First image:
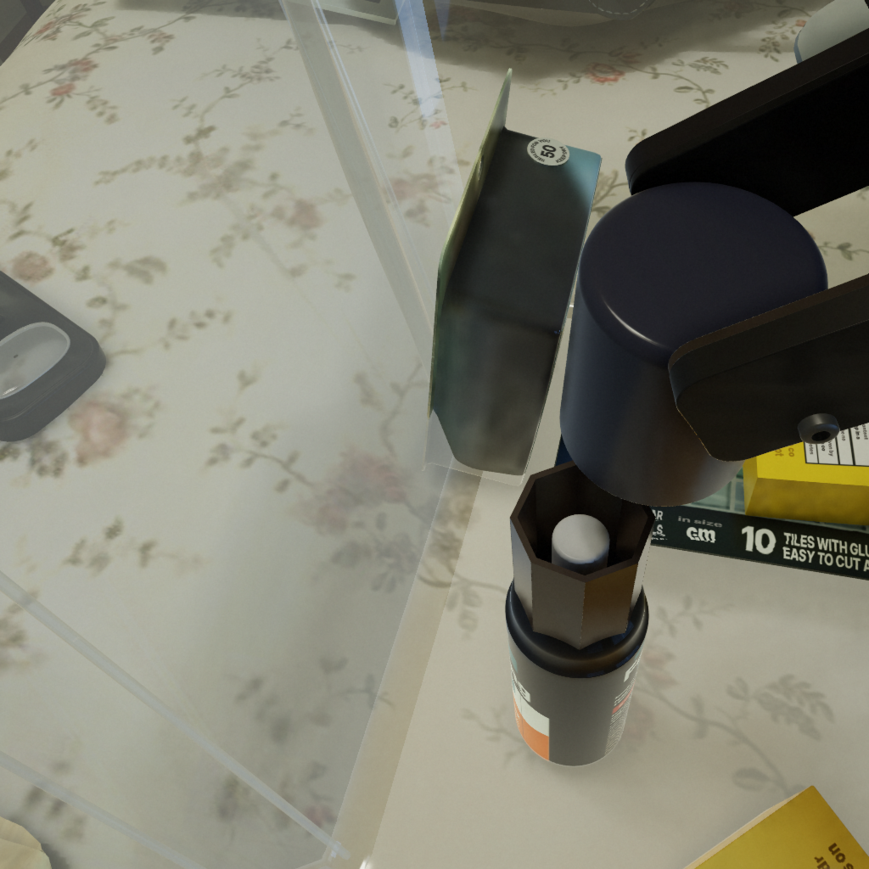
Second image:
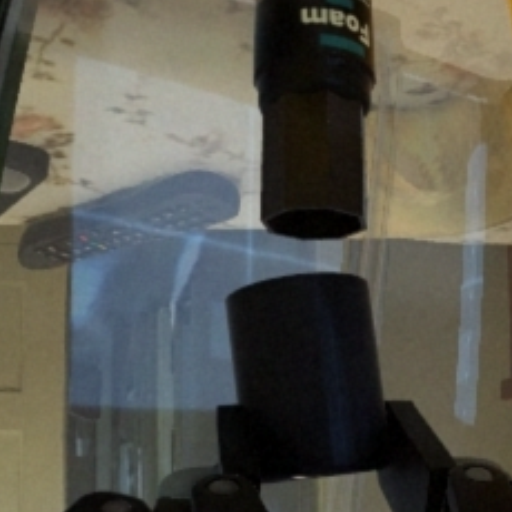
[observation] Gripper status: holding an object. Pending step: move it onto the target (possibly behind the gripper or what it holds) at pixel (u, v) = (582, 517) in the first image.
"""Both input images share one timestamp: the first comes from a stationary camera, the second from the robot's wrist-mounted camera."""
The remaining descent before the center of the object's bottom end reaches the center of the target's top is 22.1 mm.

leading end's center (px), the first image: [654, 420]
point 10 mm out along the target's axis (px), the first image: [584, 490]
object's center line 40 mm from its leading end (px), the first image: [698, 282]
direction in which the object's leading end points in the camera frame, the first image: [0.07, 0.48, 0.88]
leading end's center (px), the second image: [296, 293]
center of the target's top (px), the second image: [314, 224]
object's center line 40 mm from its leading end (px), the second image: [317, 460]
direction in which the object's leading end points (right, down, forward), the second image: [-0.12, -0.99, 0.08]
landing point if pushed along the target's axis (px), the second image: [297, 206]
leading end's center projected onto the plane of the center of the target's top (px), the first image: [643, 485]
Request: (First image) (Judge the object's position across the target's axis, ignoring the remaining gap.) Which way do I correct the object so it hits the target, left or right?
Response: left
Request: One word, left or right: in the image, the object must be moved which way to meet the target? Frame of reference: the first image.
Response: left
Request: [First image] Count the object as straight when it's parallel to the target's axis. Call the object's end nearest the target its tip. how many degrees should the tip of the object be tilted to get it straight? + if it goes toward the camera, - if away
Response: +7°
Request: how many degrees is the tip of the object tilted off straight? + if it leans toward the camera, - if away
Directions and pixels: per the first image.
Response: -7°
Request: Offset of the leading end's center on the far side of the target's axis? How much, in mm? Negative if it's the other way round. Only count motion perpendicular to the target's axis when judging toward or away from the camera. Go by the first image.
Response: +9.4
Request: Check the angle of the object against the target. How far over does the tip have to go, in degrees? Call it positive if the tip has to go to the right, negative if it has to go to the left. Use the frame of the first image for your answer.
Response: +4°
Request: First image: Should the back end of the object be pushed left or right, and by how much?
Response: Left, 4°
